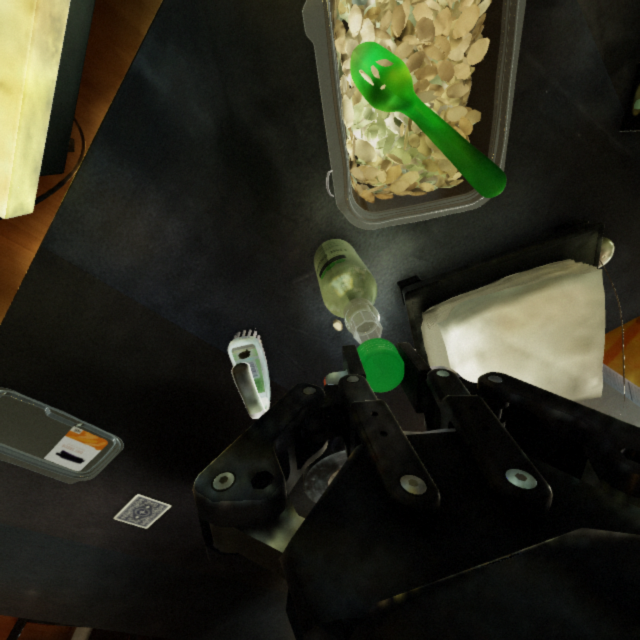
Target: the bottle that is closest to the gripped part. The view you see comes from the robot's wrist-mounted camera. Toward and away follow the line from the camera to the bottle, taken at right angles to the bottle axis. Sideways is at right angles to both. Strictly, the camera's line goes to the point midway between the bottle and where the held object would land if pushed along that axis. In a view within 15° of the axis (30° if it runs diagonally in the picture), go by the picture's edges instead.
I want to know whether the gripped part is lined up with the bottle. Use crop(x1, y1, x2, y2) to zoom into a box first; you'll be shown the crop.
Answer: crop(320, 300, 420, 400)
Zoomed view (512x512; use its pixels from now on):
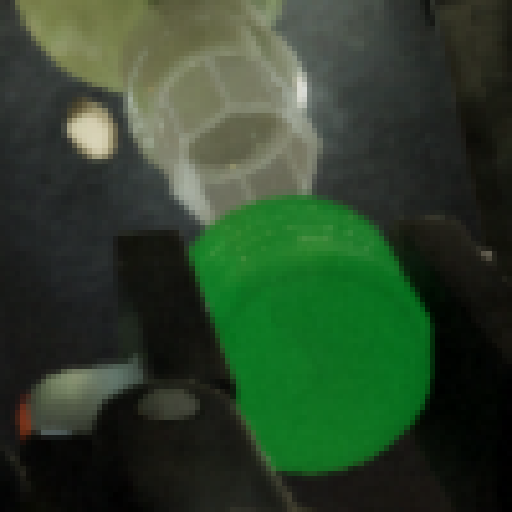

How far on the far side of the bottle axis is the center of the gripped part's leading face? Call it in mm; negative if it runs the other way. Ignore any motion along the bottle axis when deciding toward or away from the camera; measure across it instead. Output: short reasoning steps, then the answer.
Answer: Leading end at (282, 294), bottle at (246, 167)
Gap along the axis ≈ 31.7 mm
Pushed straight on, it lands at (219, 149)
Its miss has a component of 27.4 px closer to the camera
Scale that way ≈ 6.38 px/mm
Offset = 27.4 / 6.38 = 4.3 mm
Answer: -4.3

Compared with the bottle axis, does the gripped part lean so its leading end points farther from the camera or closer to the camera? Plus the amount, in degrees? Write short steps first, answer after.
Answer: Leading end at (282, 294)
10 mm back along its center line: (300, 335)
If it were straight, that would be at (307, 350)
The difference has a component of 15.4 px closer to the camera
At about 7.27 px/mm, that's 15.4 / 7.27 = 2.1 mm
Its back end leans asin(2.1 / 10) = 12° that way, so its leading end points farther from the camera
Answer: Farther, 12 degrees

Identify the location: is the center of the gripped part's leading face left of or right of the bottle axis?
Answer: Left

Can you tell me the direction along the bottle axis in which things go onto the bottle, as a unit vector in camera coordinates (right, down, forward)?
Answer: [-0.10, -0.48, 0.87]

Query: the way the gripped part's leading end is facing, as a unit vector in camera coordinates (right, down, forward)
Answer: [-0.01, -0.31, 0.95]
